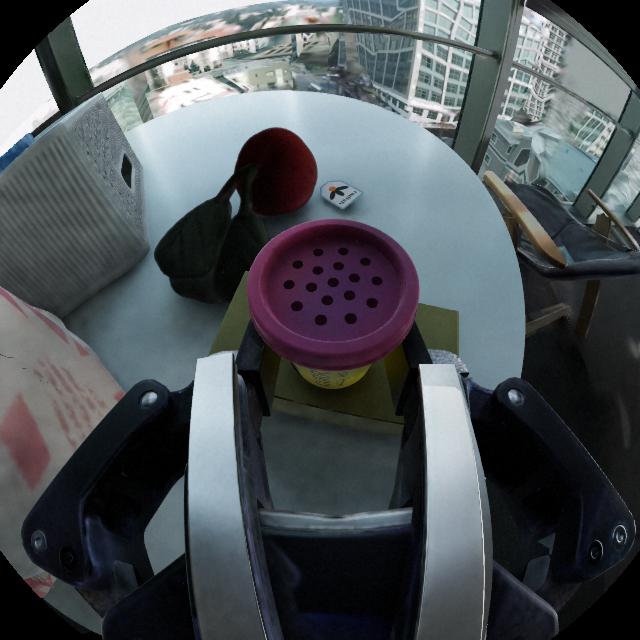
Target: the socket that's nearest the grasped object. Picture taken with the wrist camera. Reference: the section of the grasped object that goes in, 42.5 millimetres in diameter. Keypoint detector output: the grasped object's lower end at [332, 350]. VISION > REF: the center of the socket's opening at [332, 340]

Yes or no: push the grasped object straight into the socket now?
No. Move the grasped object 5 mm away from the camera. Then slide it straight in.
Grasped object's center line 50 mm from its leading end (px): [333, 284]
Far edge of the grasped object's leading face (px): [333, 315]
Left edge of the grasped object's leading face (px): [292, 349]
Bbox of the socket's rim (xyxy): [285, 301, 378, 386]
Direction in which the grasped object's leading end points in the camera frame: [0.04, 0.49, 0.87]
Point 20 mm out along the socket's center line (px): [332, 320]
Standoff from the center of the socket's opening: 1 mm
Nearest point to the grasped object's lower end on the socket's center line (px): [332, 340]
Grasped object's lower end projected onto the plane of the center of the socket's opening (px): [332, 350]
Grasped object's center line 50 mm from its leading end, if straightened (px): [333, 285]
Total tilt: 1°
